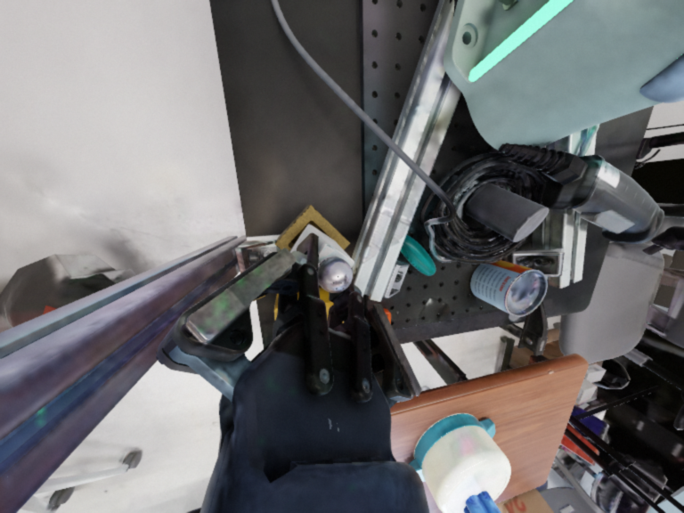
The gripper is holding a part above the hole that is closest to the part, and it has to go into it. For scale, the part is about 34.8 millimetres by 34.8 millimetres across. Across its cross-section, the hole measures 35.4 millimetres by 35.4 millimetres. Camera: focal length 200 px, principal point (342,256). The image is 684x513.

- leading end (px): (312,247)
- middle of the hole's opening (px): (312,244)
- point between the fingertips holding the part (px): (324,252)
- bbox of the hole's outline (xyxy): [287, 219, 336, 267]
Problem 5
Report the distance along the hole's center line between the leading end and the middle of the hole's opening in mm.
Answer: Unclear from nearly end-on: about 5 to 27 mm. A side view would help.
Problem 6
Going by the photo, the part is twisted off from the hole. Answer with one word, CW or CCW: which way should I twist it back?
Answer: CW
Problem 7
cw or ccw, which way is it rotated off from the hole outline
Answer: ccw
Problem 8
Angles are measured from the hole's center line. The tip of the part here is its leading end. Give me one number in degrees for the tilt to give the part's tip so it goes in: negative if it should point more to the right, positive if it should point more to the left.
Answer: -8°
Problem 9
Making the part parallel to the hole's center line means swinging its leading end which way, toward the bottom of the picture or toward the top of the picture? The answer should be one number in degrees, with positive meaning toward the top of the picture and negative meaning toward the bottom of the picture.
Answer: -5
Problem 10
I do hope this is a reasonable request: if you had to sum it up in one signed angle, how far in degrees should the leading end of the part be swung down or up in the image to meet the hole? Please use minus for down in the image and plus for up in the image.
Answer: -5°
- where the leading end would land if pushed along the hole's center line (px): (312,245)
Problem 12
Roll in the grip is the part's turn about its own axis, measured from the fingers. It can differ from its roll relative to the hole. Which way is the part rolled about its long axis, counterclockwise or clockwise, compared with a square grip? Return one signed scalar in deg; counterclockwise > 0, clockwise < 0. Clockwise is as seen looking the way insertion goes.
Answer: +1
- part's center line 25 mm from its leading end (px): (319,255)
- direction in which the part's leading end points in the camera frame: [-0.35, -0.33, 0.87]
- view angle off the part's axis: 22°
